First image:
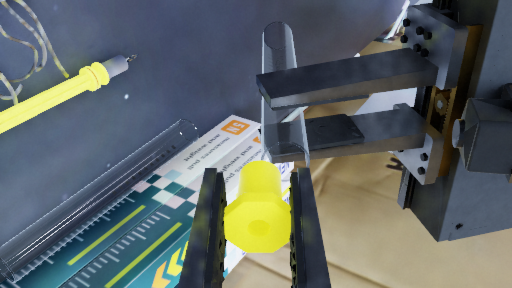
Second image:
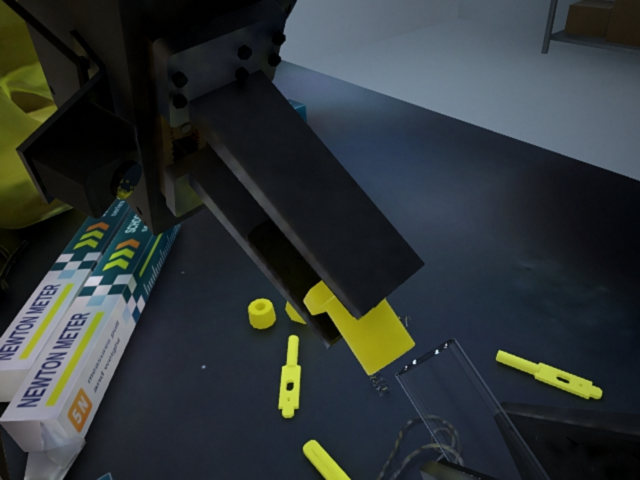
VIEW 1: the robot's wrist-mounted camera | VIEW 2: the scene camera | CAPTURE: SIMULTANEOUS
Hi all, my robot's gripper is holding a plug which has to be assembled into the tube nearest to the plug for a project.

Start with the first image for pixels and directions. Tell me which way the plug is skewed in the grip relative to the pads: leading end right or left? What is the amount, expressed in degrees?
0 deg

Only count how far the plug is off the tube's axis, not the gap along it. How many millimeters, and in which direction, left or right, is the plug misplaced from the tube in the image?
9.8 mm, left

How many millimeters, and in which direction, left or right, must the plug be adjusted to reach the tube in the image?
9.8 mm, right

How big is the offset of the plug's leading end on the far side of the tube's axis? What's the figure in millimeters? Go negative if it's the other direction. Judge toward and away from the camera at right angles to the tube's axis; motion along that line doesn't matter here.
+4.1

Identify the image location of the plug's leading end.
(260, 176)

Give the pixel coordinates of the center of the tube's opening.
(285, 162)

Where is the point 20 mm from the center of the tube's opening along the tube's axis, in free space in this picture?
(287, 195)

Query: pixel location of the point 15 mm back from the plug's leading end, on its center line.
(259, 202)

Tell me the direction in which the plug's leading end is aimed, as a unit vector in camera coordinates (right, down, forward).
[0.02, -0.55, 0.83]

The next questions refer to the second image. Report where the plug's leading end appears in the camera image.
(392, 360)

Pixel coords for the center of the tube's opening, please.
(424, 356)

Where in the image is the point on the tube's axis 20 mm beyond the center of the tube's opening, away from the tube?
(383, 292)

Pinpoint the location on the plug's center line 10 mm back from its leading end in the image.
(372, 330)

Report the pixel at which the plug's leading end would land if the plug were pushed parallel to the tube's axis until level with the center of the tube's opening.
(398, 370)

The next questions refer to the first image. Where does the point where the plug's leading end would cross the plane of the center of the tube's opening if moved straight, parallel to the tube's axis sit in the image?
(260, 171)

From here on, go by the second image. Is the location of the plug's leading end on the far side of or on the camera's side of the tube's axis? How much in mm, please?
6.8 mm to the far side

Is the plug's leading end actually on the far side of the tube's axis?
Yes
